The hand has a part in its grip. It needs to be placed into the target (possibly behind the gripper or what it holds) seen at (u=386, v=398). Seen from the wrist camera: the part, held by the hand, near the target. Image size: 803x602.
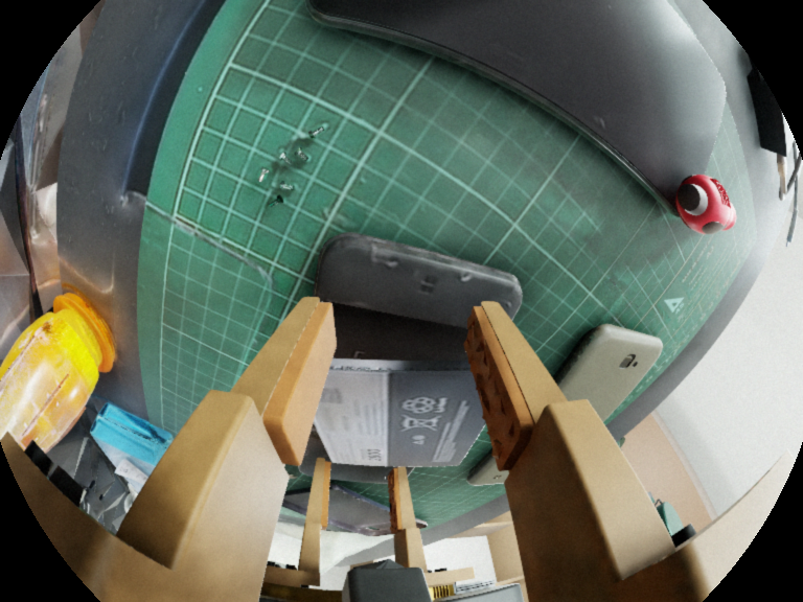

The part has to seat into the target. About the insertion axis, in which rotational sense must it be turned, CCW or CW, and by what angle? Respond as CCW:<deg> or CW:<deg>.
CW:14

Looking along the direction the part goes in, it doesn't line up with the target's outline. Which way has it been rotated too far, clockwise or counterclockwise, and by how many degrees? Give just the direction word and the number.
counterclockwise 14

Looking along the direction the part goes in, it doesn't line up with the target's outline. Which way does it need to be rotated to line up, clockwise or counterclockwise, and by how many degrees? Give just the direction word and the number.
clockwise 14

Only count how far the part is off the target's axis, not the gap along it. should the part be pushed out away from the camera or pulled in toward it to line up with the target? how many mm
pushed out away from the camera, 4.0 mm

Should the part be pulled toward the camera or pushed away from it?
pushed

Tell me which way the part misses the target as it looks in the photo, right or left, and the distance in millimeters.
Right, 3.7 millimeters

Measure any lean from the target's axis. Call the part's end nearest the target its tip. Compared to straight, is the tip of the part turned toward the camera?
Yes

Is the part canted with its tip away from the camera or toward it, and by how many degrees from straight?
Tip toward the camera, 7°

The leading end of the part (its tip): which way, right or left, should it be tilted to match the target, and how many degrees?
Left, 5°

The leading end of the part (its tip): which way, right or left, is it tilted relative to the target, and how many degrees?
Right, 5°

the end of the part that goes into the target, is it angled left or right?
right
